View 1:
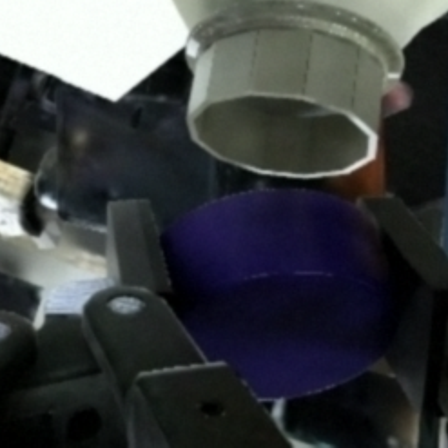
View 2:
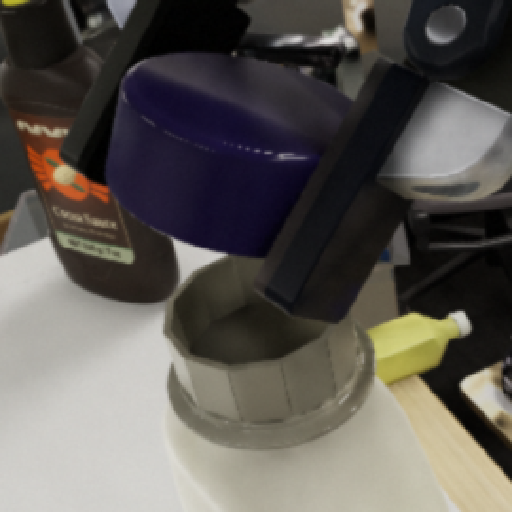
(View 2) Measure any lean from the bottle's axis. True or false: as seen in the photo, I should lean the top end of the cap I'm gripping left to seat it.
True
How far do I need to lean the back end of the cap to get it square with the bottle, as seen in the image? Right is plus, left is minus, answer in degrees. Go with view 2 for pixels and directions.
-24°
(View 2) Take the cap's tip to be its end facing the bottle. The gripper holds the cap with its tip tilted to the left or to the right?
The tip is tilted to the left.
